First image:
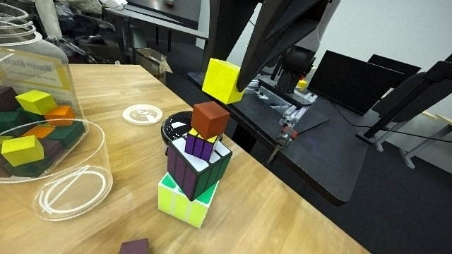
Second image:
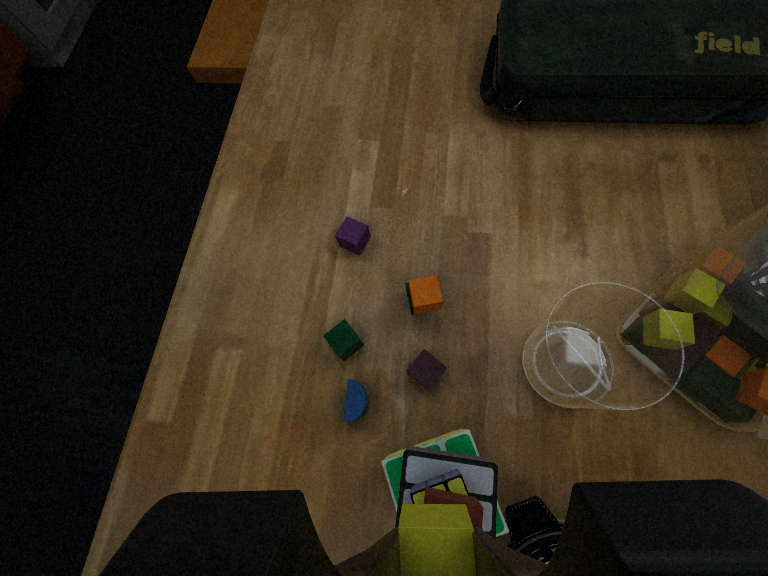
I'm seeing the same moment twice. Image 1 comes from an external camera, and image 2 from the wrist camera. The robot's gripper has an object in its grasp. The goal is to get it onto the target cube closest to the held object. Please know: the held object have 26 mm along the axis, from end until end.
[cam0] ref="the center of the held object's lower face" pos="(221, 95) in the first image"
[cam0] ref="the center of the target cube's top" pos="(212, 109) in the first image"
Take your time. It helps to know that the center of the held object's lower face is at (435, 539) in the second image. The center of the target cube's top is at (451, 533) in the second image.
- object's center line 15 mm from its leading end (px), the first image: (227, 78)
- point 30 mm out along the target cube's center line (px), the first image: (220, 78)
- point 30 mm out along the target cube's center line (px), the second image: (456, 555)
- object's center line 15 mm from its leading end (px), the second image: (436, 556)
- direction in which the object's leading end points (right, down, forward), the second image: [0.10, 0.22, 0.97]
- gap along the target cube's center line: 17.9 mm
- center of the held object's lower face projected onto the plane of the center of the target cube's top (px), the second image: (434, 528)
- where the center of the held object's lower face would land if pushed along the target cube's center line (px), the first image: (217, 113)
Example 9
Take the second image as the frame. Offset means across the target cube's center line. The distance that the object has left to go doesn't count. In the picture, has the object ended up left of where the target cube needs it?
Yes
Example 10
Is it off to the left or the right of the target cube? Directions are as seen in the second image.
left
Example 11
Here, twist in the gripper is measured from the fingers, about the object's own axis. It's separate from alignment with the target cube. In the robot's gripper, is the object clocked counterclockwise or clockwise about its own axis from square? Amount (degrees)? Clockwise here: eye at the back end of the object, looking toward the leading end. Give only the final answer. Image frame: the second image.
1° clockwise
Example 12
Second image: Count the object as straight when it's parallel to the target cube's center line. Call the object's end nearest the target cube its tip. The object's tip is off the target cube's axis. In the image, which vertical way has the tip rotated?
Up
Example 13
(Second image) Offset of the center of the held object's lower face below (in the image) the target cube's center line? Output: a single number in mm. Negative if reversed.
-1.9
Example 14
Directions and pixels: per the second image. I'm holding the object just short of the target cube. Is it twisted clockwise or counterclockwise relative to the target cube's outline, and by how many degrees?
Counterclockwise, 11 degrees.
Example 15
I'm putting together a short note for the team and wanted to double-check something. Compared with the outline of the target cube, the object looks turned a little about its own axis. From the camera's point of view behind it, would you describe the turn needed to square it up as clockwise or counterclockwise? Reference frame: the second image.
Clockwise
